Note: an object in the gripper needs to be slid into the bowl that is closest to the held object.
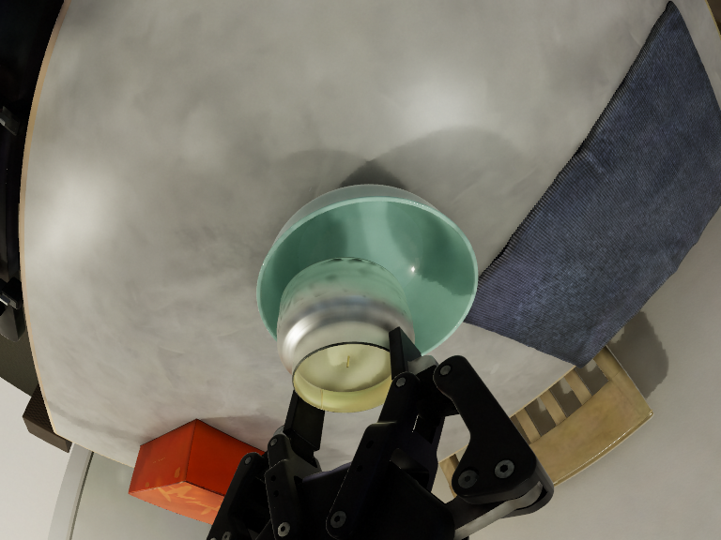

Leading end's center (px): (343, 308)
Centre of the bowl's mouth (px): (371, 303)
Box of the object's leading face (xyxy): [281, 255, 404, 350]
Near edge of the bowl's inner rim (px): (358, 202)
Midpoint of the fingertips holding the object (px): (353, 364)
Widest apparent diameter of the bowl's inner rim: 216 px
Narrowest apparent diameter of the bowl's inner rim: 167 px
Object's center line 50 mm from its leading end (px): (348, 368)
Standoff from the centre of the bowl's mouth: 4.8 mm
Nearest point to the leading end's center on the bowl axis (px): (372, 307)
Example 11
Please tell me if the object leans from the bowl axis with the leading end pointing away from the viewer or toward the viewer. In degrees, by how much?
Away, 2.2°
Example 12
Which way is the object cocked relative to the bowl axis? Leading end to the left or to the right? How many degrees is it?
Right, 0.7°
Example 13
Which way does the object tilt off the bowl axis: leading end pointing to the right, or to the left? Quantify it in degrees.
Right, 0.7°
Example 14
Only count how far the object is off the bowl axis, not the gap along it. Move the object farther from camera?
Yes
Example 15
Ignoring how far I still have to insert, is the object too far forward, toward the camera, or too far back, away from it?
It's too far forward.
